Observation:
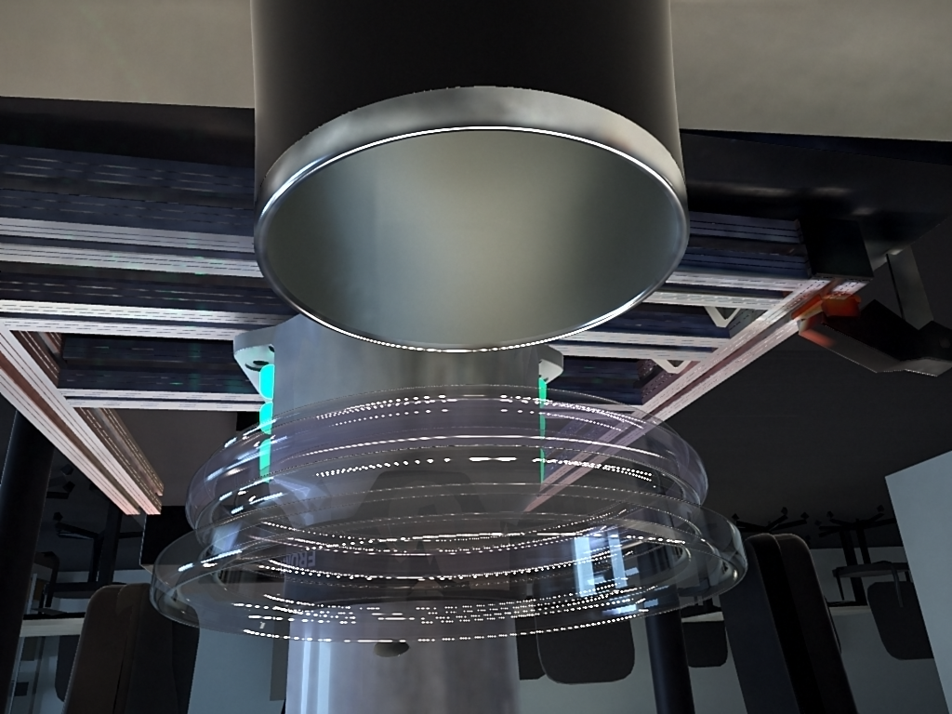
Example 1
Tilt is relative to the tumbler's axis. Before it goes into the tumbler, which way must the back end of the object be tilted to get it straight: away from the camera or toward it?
The back end must be tilted 5° away from the camera.
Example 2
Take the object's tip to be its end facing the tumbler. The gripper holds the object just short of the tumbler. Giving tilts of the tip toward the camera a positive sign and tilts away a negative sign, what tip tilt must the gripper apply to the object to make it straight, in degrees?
+5°
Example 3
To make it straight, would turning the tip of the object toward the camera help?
Yes
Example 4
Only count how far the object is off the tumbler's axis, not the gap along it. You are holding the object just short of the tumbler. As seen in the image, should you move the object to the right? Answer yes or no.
Yes
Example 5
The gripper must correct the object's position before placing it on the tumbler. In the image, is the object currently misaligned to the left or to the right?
To the left
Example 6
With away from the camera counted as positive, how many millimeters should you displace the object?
11.1 mm
